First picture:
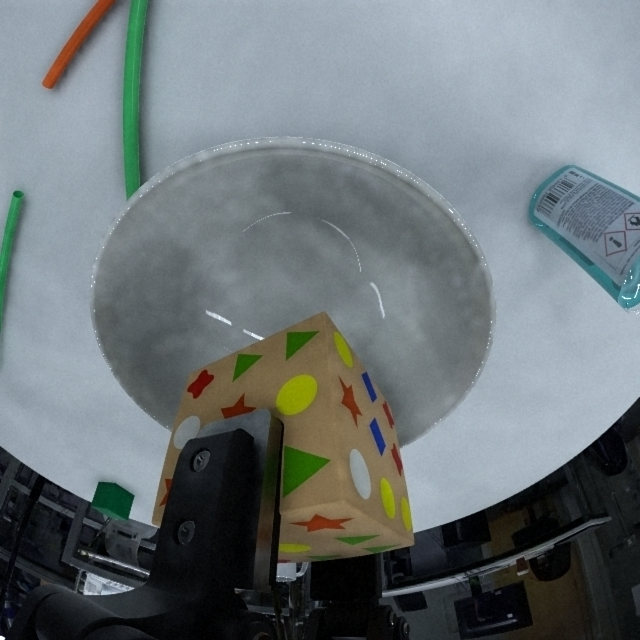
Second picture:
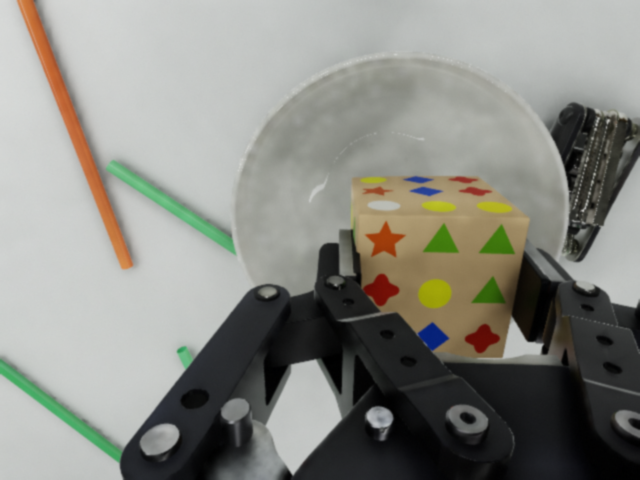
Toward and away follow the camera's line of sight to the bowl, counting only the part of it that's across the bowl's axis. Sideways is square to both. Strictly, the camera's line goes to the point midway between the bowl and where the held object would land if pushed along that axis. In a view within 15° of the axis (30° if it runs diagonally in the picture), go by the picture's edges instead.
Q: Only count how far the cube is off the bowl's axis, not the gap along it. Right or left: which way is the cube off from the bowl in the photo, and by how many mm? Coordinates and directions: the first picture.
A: Right, 4.0 mm
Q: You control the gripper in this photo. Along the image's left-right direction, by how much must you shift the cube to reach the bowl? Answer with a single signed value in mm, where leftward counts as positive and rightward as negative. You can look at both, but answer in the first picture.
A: +4.0 mm
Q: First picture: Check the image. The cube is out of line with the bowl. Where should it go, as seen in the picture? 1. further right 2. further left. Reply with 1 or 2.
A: 2
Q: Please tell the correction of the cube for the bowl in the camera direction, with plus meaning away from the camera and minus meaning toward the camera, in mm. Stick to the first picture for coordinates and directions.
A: -5.1 mm
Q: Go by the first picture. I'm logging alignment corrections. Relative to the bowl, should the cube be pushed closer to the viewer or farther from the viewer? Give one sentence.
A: It should be pushed closer to the viewer.
